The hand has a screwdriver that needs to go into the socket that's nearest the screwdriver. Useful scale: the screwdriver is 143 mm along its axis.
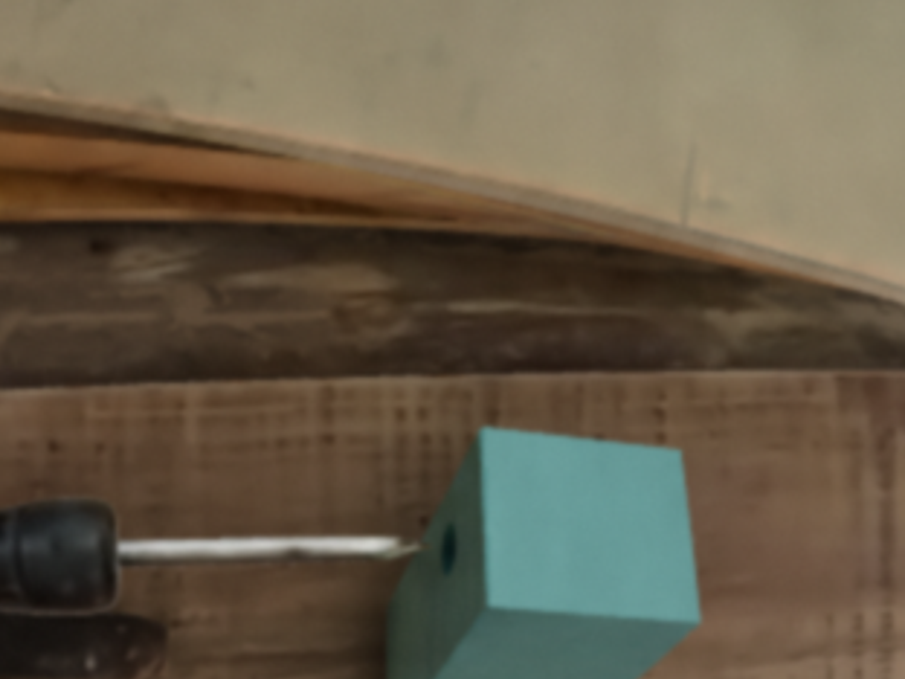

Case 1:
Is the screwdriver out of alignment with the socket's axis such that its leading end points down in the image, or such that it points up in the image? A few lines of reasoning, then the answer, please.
Leading end at (430,546)
50 mm back along its center line: (132,552)
If it were straight, that would be at (133,520)
The difference has a component of 32.3 px down in the image
At about 6.09 px/mm, that's 32.3 / 6.09 = 5.3 mm
Its back end leans asin(5.3 / 50) = 6° that way, so its leading end points up in the image
Final answer: up
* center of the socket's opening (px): (448,549)
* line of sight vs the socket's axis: 77°
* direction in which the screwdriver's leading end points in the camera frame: [0.99, -0.02, 0.16]
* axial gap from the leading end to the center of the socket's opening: 2.0 mm
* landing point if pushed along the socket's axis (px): (442,547)
